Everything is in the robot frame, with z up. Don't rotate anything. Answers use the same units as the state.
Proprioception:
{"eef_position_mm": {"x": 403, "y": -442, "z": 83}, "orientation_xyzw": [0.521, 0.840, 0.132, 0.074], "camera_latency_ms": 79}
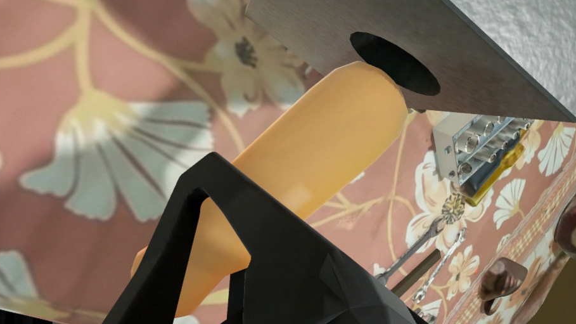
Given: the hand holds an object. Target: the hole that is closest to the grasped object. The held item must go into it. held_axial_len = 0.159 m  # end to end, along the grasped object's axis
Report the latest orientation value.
[0.521, 0.840, 0.132, 0.074]

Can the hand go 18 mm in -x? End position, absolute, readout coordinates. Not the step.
{"x": 385, "y": -442, "z": 83}
